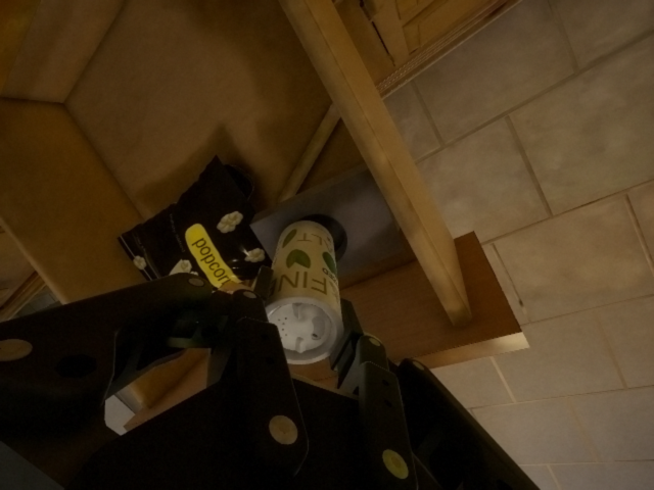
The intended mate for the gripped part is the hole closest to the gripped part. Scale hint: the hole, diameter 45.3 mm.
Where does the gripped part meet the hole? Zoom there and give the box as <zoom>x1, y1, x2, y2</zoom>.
<zoom>210, 170, 420, 380</zoom>
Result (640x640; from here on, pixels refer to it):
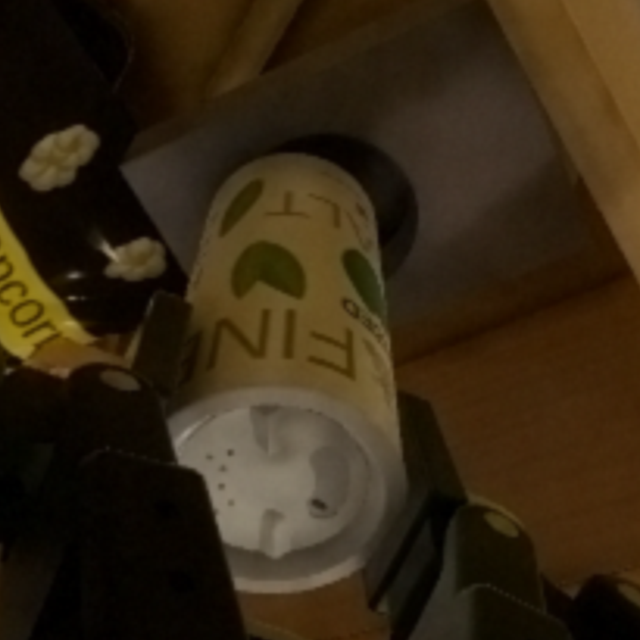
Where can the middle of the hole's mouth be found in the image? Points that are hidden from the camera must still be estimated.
(326, 221)
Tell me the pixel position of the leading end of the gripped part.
(292, 227)
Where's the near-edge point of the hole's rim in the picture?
(327, 133)
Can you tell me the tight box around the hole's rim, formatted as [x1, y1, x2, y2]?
[233, 133, 418, 301]
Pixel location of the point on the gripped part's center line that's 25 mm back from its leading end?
(288, 278)
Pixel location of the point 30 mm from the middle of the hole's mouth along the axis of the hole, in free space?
(328, 280)
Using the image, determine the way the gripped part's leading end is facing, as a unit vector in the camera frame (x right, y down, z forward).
[-0.03, -0.44, 0.90]
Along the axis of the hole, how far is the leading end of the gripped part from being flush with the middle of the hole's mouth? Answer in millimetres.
1.0 mm
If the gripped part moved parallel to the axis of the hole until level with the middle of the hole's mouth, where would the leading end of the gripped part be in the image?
(292, 226)
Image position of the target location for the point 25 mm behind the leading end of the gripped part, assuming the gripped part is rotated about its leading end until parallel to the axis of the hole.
(290, 276)
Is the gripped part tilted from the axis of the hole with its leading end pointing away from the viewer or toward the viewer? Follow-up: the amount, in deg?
toward, 1°
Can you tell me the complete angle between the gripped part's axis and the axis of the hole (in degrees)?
1°
